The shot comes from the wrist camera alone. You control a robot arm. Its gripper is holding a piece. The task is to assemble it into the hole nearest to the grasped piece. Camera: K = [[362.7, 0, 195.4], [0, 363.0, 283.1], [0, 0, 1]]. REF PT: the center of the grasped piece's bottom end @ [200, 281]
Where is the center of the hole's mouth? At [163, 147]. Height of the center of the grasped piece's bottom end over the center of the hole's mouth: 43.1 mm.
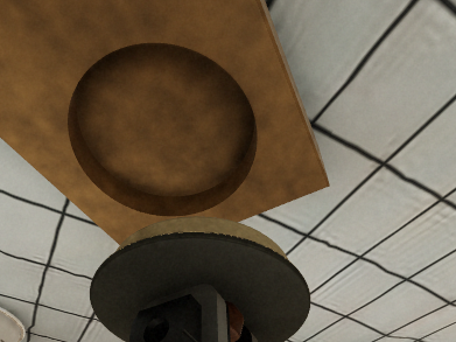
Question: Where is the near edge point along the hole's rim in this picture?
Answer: [166, 43]

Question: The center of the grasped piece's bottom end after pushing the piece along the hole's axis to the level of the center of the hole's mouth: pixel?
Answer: [203, 187]

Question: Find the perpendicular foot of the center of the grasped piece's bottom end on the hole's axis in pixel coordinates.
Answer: [149, 243]

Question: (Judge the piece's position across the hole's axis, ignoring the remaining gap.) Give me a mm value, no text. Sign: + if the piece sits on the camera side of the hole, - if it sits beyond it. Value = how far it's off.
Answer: -14.9

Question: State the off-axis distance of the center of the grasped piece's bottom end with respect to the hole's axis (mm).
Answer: 21.1 mm
